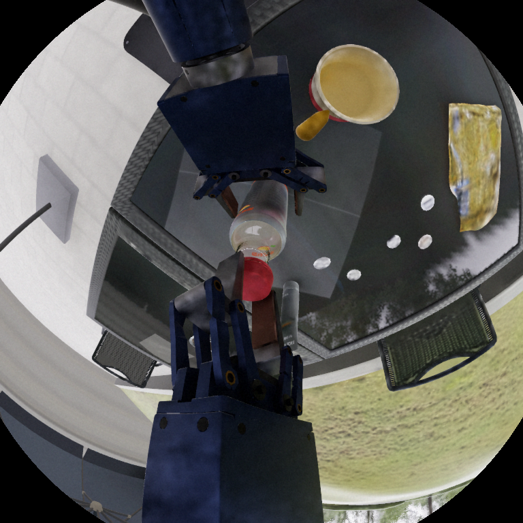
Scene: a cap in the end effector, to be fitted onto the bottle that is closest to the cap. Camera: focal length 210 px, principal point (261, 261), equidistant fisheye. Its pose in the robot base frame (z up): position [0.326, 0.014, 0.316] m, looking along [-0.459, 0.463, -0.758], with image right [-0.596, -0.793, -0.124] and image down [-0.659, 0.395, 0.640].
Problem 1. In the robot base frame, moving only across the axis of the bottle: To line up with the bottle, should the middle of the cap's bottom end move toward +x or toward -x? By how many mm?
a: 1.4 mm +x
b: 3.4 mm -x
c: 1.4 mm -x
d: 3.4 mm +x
d
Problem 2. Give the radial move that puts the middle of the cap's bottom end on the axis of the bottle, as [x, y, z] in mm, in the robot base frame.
[3.4, -0.5, 0.0]
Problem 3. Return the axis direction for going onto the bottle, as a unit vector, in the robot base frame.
[0.00, 0.00, -1.00]
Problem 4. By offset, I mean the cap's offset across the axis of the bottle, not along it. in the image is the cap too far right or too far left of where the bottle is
too far right
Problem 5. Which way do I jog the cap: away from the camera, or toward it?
toward
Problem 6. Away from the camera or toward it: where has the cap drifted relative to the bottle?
Away from it
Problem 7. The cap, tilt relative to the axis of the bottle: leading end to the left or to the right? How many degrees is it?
0°
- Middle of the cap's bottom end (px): (251, 272)
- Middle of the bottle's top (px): (251, 261)
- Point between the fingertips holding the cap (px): (248, 279)
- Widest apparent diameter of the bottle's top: 33 px
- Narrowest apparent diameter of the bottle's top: 25 px
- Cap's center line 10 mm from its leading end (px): (249, 280)
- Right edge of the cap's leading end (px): (272, 277)
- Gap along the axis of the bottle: 11.5 mm
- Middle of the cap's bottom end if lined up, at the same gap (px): (249, 269)
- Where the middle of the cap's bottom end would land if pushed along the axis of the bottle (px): (253, 263)
